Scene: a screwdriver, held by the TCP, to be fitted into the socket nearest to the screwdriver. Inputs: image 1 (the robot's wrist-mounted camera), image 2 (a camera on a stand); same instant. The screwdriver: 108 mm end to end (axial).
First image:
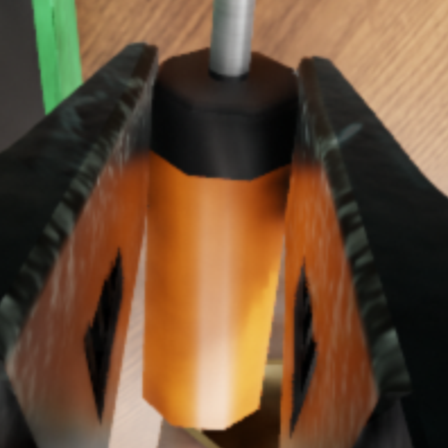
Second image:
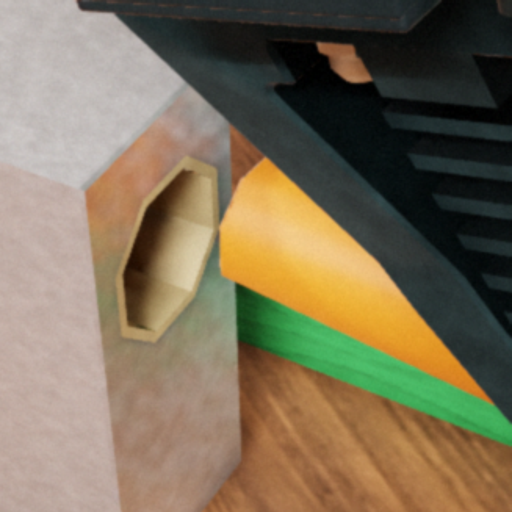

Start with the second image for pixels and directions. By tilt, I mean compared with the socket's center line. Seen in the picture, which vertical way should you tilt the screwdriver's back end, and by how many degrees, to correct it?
Up, 5°

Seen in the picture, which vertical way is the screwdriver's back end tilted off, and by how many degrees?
Down, 5°

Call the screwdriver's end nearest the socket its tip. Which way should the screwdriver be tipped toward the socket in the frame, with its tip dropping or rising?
dropping

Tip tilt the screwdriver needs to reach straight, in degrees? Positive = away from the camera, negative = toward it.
-3°

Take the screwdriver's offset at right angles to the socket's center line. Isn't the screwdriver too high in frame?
Yes

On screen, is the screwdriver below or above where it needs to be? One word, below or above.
above

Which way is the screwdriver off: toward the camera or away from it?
Away from the camera, 5 mm.
